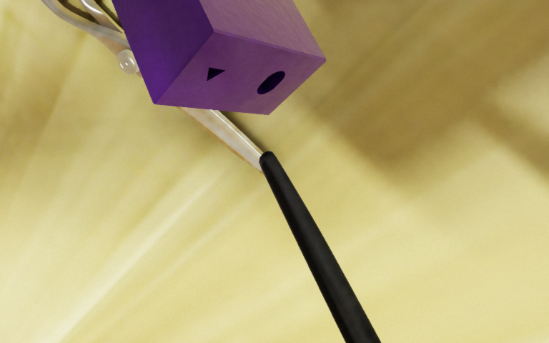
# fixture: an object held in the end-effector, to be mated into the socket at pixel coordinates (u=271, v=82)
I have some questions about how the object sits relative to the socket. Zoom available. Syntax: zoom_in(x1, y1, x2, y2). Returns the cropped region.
zoom_in(120, 10, 440, 330)
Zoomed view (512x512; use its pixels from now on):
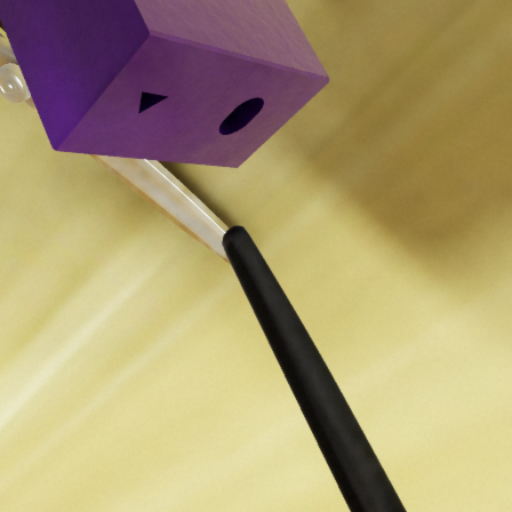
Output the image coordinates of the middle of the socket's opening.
(241, 116)
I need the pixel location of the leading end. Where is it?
(229, 229)
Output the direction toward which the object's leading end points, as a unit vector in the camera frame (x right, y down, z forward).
[-0.44, -0.82, 0.37]
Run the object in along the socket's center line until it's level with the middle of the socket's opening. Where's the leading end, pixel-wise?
(197, 161)
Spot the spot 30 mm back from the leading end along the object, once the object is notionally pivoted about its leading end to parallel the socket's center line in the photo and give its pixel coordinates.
(330, 441)
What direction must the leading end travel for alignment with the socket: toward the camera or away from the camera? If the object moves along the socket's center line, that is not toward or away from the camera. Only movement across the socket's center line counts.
toward
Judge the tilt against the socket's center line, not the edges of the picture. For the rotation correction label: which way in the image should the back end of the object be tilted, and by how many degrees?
Left, 2.2°
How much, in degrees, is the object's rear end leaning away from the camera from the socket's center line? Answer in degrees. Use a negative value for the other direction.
-2.6
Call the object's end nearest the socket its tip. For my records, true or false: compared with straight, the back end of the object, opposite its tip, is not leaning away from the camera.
True
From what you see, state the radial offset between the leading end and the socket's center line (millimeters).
9.8 mm
